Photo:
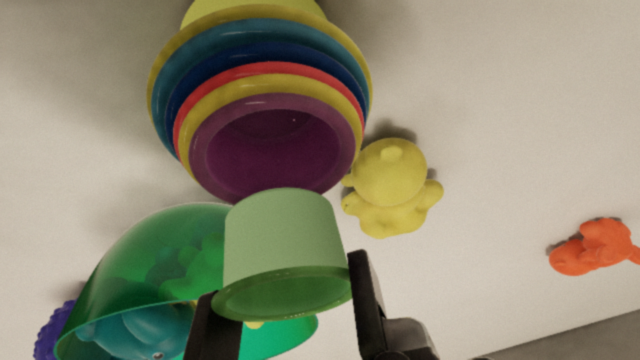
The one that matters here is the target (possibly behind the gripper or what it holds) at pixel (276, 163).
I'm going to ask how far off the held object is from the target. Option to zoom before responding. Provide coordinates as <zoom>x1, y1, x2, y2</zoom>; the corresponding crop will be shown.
<zoom>90, 40, 390, 340</zoom>
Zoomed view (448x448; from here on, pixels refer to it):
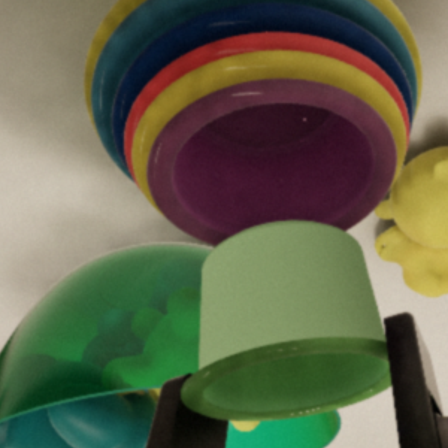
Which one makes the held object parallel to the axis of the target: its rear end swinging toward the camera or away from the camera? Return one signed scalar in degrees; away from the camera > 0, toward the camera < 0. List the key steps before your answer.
If it were straight, the held object would be seen about 57° from end-on
It's seen about 60° from end-on
Its rear end leans 60 - 57 = 3° away from the camera, so its leading end points toward the camera
Answer: -3
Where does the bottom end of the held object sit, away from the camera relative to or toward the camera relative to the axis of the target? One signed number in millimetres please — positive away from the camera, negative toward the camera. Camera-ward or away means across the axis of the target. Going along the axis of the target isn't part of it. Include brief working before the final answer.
Leading end at (283, 259), target at (277, 184)
Gap along the axis ≈ 1.6 mm
Pushed straight in, it lands at (282, 255)
Its miss has a component of 69.8 px away from the camera
Scale that way ≈ 2.32 px/mm
Offset = 69.8 / 2.32 = 30.1 mm
Answer: +30.1
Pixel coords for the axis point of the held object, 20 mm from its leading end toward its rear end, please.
(291, 326)
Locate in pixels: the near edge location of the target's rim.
(268, 104)
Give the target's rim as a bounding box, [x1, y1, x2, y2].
[171, 105, 378, 244]
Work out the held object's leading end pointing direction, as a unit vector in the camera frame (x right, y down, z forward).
[-0.16, -0.81, 0.56]
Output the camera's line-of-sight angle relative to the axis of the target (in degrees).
49°
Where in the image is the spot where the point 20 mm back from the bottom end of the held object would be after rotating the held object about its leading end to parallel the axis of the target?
(291, 323)
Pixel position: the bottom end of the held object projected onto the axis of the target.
(278, 189)
